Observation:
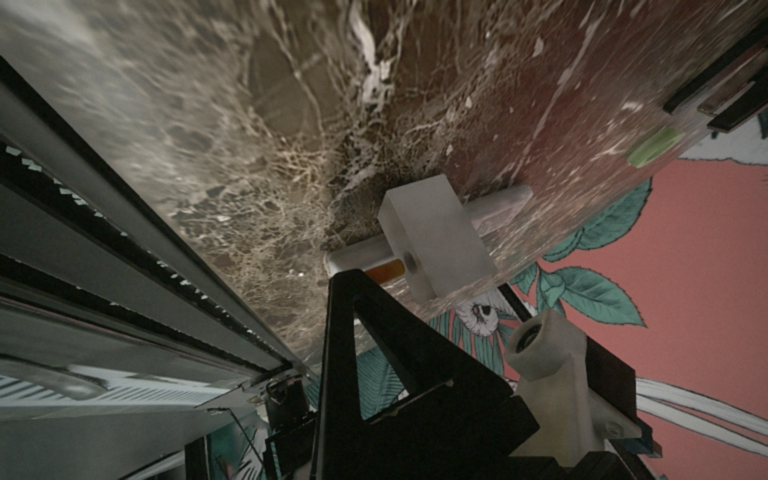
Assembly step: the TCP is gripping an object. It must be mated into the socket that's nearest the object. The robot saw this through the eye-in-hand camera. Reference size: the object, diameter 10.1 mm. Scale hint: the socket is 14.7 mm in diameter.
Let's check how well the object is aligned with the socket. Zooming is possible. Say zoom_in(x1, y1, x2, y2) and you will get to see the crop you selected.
zoom_in(330, 220, 430, 320)
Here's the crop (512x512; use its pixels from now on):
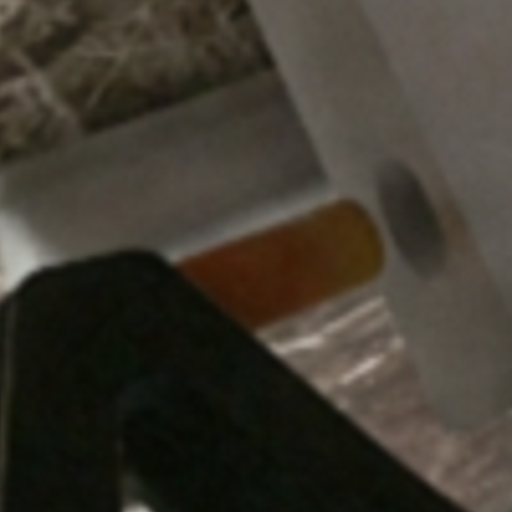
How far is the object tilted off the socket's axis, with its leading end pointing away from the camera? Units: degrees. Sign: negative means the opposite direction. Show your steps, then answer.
If it were straight, the object would be seen about 71° from end-on
It's seen about 57° from end-on
Its tail end leans 71 - 57 = 14° toward the camera, so its leading end points away from the camera
Answer: 14
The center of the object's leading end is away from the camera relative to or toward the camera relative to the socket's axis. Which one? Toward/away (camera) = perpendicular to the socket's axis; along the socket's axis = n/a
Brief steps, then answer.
Leading end at (366, 235), socket at (409, 219)
Gap along the axis ≈ 1.7 mm
Pushed straight in, it lands at (379, 230)
Its miss has a component of 32.5 px away from the camera
Scale that way ≈ 3.16 px/mm
Offset = 32.5 / 3.16 = 10.3 mm
Answer: Away
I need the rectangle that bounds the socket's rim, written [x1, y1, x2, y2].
[375, 154, 446, 285]
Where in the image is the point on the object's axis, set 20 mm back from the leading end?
(217, 296)
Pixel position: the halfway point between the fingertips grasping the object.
(80, 320)
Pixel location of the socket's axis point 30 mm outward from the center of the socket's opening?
(145, 327)
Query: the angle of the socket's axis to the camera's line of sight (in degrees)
69°
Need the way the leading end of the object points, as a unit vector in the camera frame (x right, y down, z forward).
[0.81, -0.26, 0.52]
